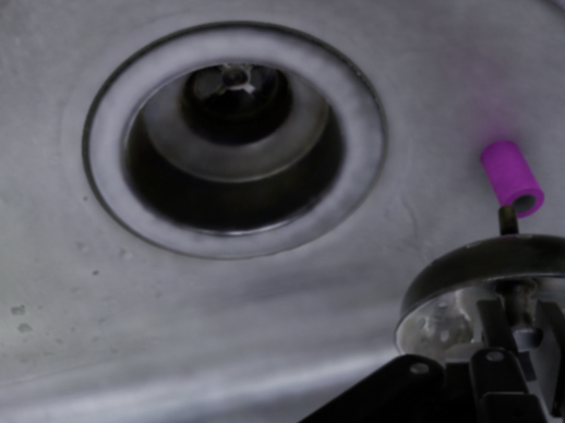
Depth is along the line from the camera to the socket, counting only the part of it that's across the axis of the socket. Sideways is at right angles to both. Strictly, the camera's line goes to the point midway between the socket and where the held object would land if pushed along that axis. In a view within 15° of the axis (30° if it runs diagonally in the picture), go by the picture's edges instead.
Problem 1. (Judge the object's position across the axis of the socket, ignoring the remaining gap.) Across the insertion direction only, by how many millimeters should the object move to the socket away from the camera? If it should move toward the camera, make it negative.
+6.7 mm

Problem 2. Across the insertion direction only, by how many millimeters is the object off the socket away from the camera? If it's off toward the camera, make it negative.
-6.7 mm

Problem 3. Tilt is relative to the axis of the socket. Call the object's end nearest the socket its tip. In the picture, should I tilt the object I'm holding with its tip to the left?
Yes

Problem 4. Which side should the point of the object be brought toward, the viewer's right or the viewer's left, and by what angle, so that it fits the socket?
The viewer's left, 14°

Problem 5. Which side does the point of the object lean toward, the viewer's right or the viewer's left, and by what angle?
The viewer's right, 14°

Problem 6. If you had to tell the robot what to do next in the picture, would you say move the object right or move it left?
I'd say move it right.

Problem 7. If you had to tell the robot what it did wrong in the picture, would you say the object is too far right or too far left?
I'd say it's too far left.

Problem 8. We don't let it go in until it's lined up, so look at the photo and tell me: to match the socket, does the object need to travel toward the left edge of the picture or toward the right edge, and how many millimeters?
Toward the right edge, 6.6 mm
